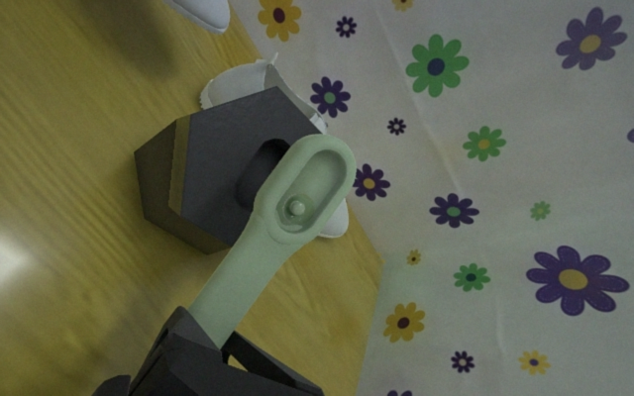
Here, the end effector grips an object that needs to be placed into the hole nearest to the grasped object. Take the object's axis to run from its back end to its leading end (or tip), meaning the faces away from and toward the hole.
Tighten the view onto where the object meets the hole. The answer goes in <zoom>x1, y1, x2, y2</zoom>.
<zoom>190, 110, 350, 270</zoom>
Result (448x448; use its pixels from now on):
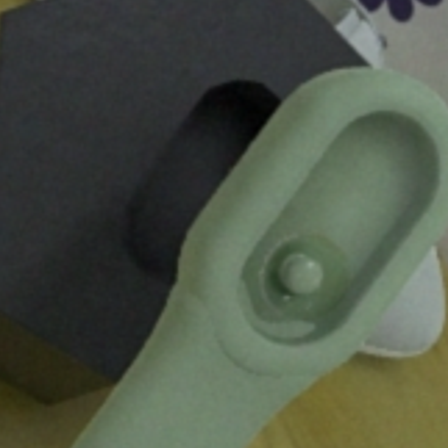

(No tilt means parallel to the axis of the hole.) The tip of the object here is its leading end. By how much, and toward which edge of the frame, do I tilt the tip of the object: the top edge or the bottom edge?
5° toward the bottom edge

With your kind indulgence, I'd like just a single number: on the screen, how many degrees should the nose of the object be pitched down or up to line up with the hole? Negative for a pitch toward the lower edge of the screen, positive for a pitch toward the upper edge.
-5°

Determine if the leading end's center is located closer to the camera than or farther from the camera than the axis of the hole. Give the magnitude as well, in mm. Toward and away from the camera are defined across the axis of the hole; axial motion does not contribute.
4.3 mm farther

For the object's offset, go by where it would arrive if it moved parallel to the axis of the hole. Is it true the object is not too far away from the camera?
No

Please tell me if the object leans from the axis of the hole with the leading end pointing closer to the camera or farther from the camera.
Farther

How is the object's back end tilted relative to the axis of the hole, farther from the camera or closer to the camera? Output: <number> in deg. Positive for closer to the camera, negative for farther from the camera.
13
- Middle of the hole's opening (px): [214, 183]
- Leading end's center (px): [282, 199]
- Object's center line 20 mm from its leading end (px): [308, 213]
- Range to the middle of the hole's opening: 22.7 cm
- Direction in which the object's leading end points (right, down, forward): [-0.35, -0.20, 0.92]
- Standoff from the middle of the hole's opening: 27.7 mm
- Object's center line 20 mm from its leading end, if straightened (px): [328, 208]
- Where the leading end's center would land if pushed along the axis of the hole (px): [229, 189]
